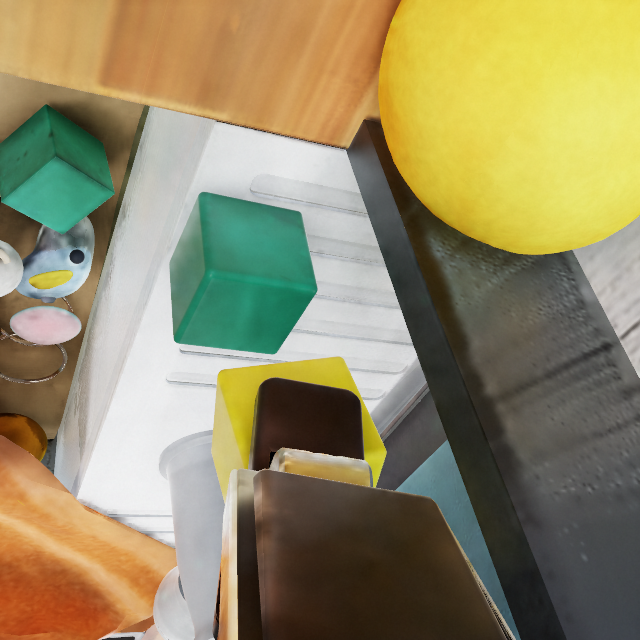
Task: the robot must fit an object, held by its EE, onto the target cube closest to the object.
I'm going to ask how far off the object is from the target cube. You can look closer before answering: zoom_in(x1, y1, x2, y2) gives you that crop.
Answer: zoom_in(130, 210, 440, 520)
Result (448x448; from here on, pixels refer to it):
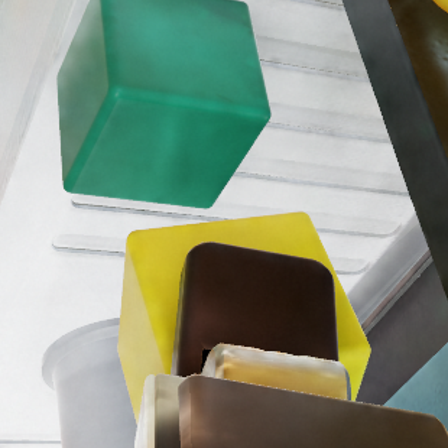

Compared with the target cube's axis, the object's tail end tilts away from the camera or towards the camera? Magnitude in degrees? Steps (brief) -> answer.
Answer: If it were straight, the object would be seen about 60° from end-on
It's seen about 51° from end-on
Its tail end leans 60 - 51 = 9° towards the camera, so its leading end points away from the camera
Final answer: Towards, 9°

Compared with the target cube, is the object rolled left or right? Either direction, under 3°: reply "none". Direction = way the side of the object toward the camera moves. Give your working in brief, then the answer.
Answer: Across its leading end, its midline runs from [119, 290] to [295, 267]
Matched to the target cube, that would run from [123, 275] to [289, 281]
So it's rolled about 14° left
Final answer: Left

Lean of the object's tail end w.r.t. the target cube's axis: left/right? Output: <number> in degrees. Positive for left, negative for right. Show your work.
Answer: Leading end at [209, 278]
10 mm back along its center line: [225, 325]
If it were straight, that would be at [218, 332]
The difference has a component of 8.0 px right
At about 6.36 px/mm, that's 8.0 / 6.36 = 1.3 mm
Its tail end leans asin(1.3 / 10) = 7° that way, so its leading end points left
Final answer: -7

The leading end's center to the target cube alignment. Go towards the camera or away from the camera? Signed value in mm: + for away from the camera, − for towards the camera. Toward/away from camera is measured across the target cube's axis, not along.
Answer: -0.4
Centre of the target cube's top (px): [167, 157]
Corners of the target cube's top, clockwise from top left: [114, 92], [275, 116], [211, 213], [62, 197]
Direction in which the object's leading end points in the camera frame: [-0.30, -0.67, 0.68]
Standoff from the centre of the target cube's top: 25.5 mm
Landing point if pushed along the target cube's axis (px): [188, 155]
